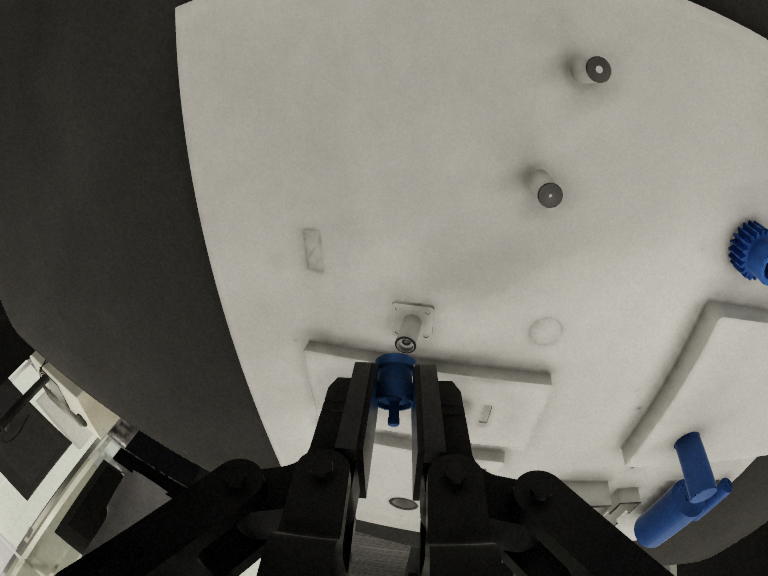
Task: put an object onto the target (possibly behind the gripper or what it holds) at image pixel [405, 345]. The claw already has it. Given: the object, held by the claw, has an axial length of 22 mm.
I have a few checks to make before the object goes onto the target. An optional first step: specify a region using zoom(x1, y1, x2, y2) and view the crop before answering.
zoom(290, 270, 470, 450)
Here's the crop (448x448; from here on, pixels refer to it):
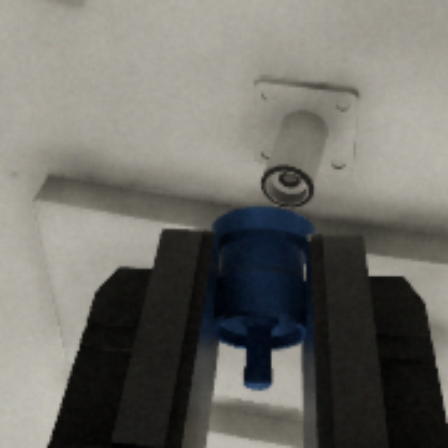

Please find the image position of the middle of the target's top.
x=286, y=188

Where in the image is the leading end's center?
x=263, y=230

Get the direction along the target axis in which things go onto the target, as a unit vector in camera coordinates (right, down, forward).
[0.24, -0.51, 0.83]

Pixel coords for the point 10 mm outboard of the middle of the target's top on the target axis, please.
x=273, y=231

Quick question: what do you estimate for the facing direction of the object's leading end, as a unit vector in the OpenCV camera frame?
[0.05, -0.76, 0.64]

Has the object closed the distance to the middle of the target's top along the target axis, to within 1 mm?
no

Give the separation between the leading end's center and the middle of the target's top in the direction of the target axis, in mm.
18 mm

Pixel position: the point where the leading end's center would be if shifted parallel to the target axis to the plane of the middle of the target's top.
x=288, y=151

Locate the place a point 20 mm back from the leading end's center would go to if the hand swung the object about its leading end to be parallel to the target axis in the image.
x=227, y=341

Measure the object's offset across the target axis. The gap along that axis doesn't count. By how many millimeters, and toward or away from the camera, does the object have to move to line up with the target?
7 mm away from the camera.

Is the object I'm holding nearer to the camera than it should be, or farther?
It's nearer than it should be.

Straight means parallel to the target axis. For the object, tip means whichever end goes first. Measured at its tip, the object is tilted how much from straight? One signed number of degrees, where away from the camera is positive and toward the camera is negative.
-16°

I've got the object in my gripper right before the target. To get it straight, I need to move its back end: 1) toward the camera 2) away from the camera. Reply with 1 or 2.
1

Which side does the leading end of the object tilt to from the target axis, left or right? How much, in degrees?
left, 13°

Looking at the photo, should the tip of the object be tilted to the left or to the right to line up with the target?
To the right.
